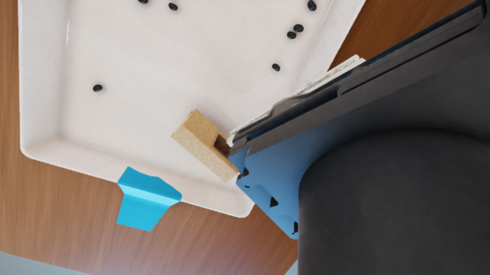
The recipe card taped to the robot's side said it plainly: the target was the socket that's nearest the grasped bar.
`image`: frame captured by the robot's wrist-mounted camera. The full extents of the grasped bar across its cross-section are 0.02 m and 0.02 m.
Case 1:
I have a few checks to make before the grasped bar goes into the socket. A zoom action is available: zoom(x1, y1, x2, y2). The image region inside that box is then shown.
zoom(170, 90, 270, 190)
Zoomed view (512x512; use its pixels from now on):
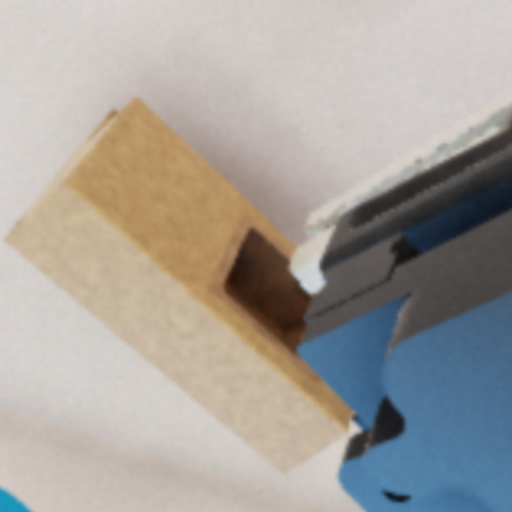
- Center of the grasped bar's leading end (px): (333, 276)
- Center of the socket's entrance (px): (280, 295)
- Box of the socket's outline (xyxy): [221, 224, 332, 370]
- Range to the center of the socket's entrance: 19.2 cm
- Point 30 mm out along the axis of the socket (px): (394, 208)
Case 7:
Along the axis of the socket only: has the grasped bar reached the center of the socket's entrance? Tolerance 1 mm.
No
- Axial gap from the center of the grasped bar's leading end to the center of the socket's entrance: 10.0 mm
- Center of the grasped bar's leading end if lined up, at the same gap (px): (317, 267)
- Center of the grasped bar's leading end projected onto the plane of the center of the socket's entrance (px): (296, 303)
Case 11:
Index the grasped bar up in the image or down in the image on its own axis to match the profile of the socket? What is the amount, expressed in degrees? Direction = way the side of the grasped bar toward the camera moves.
0.0°
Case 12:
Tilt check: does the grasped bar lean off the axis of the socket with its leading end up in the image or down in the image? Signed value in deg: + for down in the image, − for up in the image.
-6.0
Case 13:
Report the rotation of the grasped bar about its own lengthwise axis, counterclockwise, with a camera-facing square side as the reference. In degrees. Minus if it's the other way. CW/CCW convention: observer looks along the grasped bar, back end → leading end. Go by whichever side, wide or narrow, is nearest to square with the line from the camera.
23.2
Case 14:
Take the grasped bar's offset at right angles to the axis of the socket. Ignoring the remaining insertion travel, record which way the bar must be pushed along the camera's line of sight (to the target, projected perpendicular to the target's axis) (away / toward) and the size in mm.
Toward, 3.0 mm
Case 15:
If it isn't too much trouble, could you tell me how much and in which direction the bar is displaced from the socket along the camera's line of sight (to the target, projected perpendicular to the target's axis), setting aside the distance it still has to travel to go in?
3.0 mm away from the camera
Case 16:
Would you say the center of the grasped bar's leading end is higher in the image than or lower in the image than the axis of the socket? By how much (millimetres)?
3.1 mm lower
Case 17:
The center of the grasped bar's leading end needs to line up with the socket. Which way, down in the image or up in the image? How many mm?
3.1 mm up
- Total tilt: 6.1°
